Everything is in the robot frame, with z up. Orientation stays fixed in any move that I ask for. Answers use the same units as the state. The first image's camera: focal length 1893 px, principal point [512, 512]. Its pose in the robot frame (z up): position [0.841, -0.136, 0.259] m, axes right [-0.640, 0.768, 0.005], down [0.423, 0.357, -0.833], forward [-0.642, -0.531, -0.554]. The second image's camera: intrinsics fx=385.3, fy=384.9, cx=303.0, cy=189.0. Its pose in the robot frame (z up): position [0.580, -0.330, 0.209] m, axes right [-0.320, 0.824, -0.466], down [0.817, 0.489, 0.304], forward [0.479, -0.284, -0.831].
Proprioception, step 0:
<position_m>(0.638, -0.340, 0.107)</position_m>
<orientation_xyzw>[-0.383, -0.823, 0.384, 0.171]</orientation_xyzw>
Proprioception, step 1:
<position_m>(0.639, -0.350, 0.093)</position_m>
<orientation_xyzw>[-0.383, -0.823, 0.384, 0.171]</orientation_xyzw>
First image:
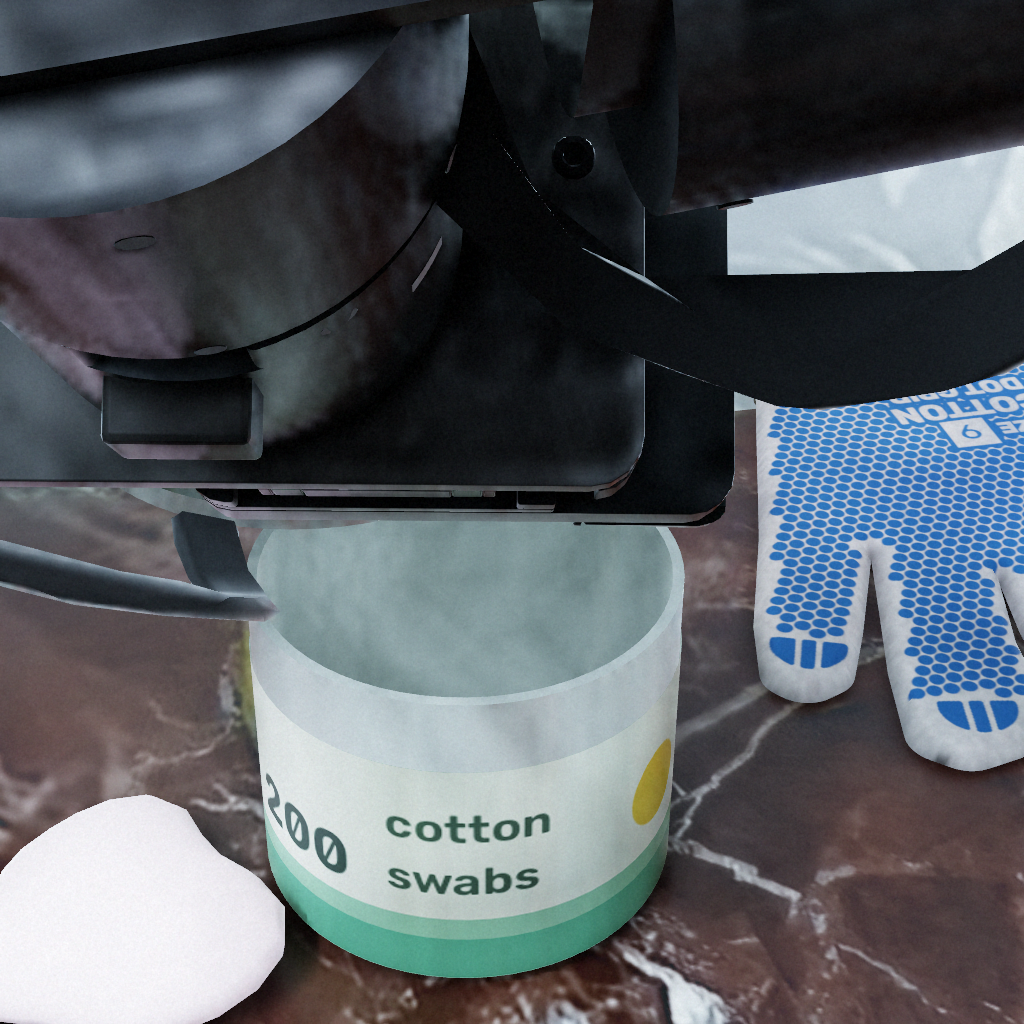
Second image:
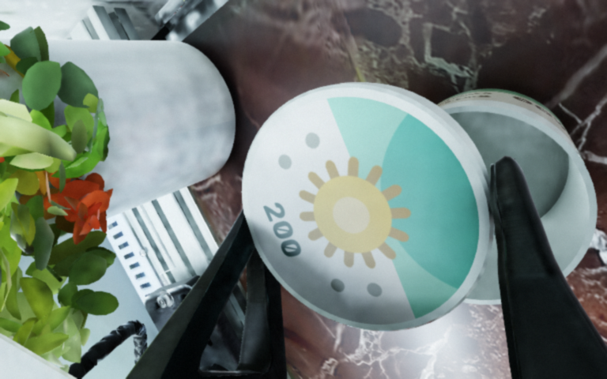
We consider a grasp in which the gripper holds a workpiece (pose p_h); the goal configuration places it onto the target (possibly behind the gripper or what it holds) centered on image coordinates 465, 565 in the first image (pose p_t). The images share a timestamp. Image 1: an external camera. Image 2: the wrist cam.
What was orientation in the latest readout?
[-0.383, -0.823, 0.384, 0.171]
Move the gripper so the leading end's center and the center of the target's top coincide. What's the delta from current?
(-0.006, 0.032, -0.024)
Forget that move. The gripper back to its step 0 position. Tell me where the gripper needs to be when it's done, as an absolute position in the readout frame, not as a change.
(0.638, -0.340, 0.107)
